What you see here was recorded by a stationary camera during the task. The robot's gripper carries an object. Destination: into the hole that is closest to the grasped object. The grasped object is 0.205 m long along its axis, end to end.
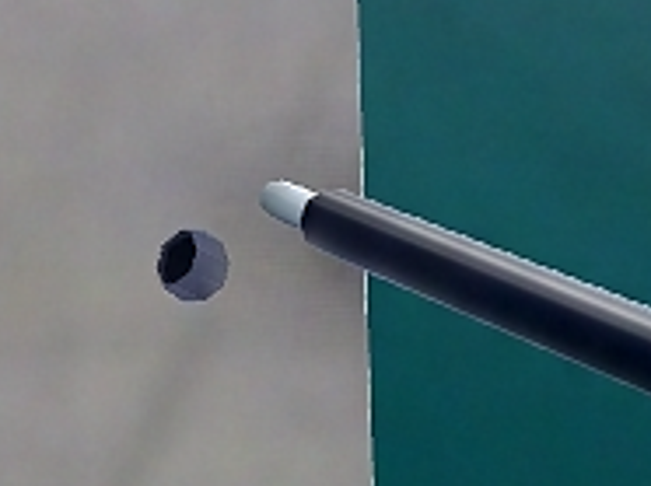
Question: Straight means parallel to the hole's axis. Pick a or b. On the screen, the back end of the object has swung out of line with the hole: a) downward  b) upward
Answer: a
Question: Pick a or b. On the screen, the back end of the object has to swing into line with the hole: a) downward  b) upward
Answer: b
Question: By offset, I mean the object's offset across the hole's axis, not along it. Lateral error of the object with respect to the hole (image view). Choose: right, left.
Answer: Right
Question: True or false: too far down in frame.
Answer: False
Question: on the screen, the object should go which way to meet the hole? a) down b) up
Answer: a
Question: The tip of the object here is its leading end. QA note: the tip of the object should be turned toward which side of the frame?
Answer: Right
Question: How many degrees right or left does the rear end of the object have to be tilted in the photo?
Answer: 9° left.
